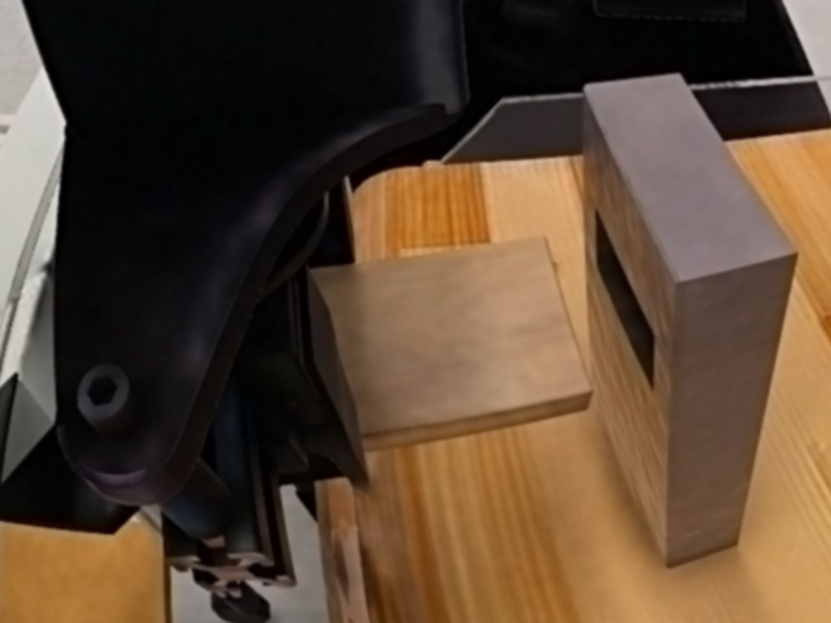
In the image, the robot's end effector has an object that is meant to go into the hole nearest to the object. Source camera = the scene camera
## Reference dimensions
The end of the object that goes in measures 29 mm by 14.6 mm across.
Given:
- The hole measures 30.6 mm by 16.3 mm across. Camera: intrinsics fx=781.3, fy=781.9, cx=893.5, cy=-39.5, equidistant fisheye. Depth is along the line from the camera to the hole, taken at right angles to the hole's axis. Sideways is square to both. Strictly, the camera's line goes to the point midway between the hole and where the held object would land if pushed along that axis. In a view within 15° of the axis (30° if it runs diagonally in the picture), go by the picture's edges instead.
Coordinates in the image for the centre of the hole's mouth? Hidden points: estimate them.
(622, 297)
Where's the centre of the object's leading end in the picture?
(567, 323)
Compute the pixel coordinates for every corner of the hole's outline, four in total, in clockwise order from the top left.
(595, 205), (654, 335), (653, 392), (596, 266)
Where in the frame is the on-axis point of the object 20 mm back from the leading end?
(456, 343)
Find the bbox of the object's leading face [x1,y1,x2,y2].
[544, 233, 596, 410]
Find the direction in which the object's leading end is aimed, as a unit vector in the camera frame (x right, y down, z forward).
[0.81, -0.05, 0.59]
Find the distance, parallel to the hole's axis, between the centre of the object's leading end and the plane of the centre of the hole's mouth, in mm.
10.1 mm
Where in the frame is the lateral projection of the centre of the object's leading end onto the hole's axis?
(566, 309)
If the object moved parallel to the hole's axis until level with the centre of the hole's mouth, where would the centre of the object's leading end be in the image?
(621, 312)
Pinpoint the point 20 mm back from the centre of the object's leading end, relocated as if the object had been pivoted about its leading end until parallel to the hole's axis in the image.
(456, 343)
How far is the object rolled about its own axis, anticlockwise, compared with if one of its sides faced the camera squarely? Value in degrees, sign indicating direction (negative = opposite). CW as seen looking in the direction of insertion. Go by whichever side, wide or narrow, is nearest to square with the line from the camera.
17.0
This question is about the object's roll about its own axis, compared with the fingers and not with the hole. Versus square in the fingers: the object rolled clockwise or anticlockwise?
clockwise
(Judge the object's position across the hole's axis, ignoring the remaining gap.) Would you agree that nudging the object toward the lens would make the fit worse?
No
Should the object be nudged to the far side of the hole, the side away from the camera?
No
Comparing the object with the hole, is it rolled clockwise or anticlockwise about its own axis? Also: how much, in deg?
20.6° clockwise
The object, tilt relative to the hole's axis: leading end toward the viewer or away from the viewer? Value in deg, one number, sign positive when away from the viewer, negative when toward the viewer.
0.2
